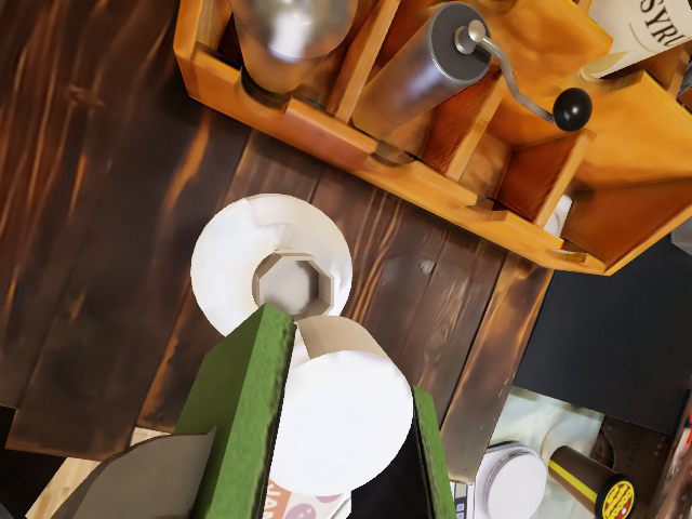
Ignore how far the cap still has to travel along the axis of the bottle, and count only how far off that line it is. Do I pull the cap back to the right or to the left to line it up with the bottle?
right
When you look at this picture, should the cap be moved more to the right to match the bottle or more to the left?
right
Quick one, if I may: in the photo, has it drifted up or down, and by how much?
Down, 15.2 mm
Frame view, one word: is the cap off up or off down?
down
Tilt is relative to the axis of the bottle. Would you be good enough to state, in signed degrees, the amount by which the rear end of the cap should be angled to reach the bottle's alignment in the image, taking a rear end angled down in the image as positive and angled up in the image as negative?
-8°
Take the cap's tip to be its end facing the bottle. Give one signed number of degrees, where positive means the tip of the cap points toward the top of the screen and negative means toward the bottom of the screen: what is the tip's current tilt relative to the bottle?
8
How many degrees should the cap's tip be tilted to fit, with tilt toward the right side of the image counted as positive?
-2°
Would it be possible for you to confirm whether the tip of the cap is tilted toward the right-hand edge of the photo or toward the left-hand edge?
It is tilted toward the right-hand edge.
